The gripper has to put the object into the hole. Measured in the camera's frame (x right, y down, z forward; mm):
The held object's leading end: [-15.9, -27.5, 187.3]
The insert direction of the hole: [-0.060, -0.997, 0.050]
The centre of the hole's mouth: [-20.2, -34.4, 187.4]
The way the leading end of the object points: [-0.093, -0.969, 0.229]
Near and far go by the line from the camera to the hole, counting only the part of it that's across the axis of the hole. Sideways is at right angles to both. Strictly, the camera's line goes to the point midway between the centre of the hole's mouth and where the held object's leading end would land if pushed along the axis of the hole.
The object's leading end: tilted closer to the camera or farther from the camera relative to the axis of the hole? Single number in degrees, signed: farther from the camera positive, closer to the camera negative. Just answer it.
10

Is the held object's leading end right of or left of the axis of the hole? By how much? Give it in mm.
right, 4.0 mm

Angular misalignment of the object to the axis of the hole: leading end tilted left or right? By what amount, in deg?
left, 1°
